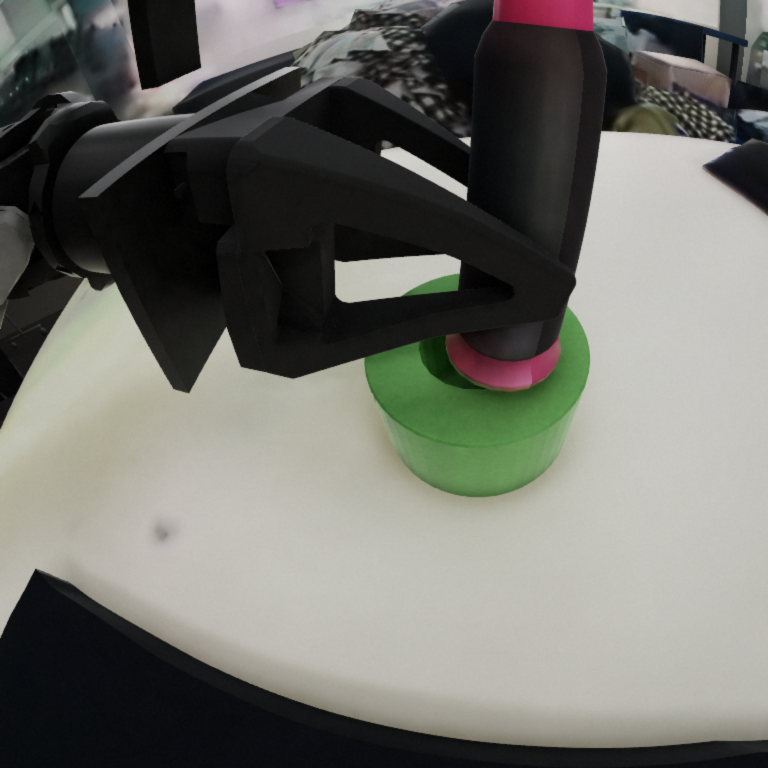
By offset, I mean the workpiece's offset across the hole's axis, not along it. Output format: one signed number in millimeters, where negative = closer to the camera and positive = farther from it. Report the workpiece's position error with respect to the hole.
-4
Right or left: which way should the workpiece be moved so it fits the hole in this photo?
left
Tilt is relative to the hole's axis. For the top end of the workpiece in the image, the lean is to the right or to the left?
right
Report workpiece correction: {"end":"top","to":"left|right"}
{"end":"top","to":"left"}
